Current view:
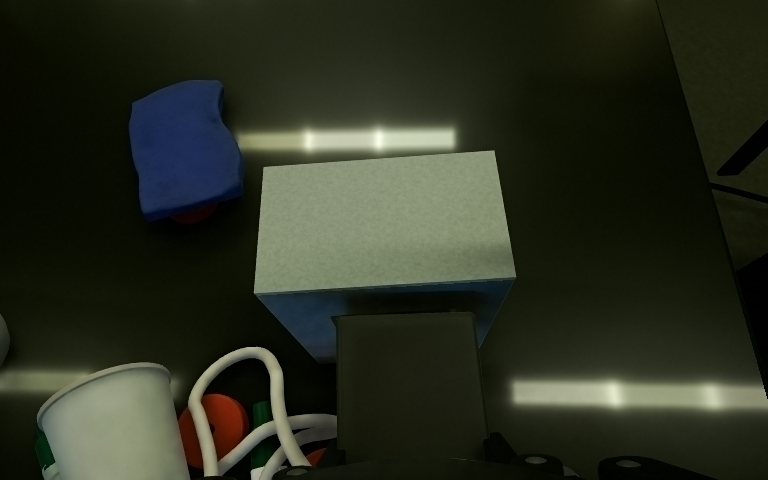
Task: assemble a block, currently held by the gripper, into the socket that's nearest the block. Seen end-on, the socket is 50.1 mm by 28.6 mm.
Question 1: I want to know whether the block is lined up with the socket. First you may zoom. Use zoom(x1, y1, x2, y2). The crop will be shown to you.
zoom(220, 110, 590, 480)
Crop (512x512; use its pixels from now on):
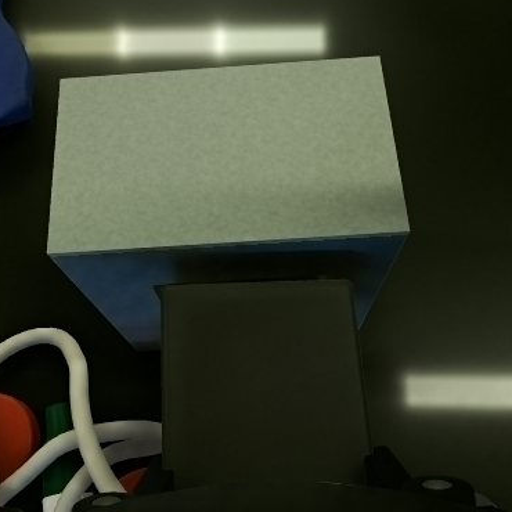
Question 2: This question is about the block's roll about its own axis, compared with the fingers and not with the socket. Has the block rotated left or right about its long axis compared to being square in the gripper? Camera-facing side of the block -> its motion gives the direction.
right
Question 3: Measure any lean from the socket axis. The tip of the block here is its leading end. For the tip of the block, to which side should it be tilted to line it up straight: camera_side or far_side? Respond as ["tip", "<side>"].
["tip", "far_side"]
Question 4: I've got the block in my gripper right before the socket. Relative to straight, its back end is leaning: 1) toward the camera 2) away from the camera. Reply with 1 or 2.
2
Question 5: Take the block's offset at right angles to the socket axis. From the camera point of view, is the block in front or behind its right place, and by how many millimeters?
In front, 27.6 mm
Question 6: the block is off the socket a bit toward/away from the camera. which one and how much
toward, 27.6 mm
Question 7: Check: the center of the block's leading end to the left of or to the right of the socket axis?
right
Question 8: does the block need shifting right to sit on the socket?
no
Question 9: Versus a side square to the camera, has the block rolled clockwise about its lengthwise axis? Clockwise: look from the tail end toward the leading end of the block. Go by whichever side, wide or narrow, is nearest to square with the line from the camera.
yes
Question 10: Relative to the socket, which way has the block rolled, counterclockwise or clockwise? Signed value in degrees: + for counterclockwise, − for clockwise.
-7
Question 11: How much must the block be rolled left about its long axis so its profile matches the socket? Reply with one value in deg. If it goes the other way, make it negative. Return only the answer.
7
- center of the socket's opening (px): (241, 293)
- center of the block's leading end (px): (252, 293)
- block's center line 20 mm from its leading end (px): (258, 373)
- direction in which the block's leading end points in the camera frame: [-0.05, -0.91, 0.40]
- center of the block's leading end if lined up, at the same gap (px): (242, 319)
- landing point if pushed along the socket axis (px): (251, 264)
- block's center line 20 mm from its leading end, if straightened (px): (257, 372)
